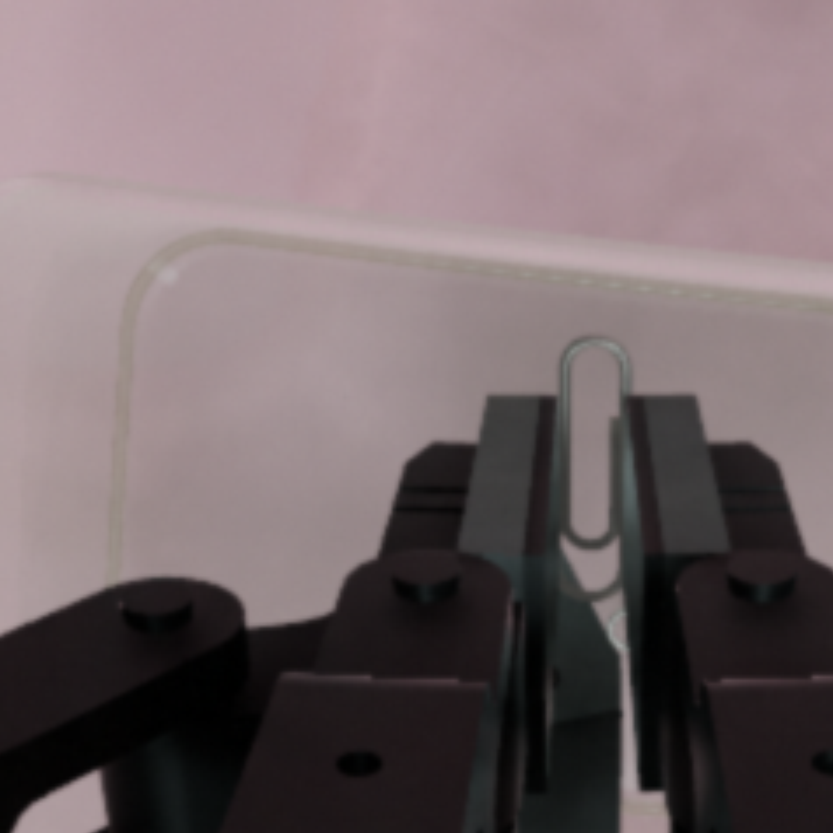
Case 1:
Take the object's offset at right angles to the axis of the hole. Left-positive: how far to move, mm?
10.0 mm
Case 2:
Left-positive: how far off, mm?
-10.0 mm
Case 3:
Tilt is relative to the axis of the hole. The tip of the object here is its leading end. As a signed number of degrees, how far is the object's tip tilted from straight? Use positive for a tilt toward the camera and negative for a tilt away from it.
-7°
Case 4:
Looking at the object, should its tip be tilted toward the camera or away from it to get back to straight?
toward
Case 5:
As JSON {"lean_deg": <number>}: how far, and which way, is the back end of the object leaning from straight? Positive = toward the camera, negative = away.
{"lean_deg": 7}
